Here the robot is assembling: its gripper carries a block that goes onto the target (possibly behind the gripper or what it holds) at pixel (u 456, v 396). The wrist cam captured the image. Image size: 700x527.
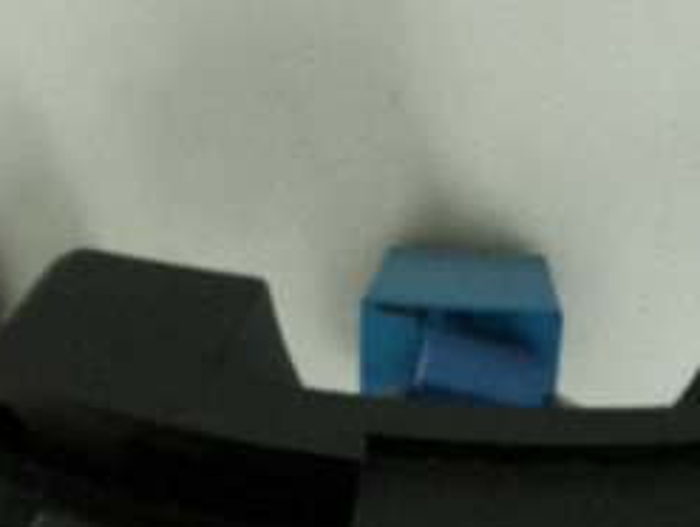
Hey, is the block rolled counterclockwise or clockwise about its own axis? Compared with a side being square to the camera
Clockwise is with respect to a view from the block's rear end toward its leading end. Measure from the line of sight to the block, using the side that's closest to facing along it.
clockwise
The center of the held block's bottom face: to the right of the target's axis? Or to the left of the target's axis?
right
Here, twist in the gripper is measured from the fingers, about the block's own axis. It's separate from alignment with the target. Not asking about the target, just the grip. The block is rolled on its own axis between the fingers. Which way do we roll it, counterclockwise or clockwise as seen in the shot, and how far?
Counterclockwise, 12°
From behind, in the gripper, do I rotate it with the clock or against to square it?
against
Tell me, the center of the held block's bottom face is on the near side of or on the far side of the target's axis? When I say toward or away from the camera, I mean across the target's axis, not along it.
near side
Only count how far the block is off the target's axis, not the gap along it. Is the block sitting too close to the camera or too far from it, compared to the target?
Too close
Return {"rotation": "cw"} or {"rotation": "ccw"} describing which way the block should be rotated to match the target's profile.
{"rotation": "ccw"}
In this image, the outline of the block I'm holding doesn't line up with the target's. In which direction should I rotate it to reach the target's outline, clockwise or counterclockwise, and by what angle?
Counterclockwise, 12°.
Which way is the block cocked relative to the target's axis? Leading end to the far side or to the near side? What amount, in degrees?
near side, 1°
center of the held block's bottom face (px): (473, 389)
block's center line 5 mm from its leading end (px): (473, 399)
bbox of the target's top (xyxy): [358, 299, 565, 476]
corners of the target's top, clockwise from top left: (358, 299), (565, 312), (546, 476), (358, 464)
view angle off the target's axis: 29°
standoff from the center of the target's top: 0.4 mm
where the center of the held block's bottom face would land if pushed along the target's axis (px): (473, 389)
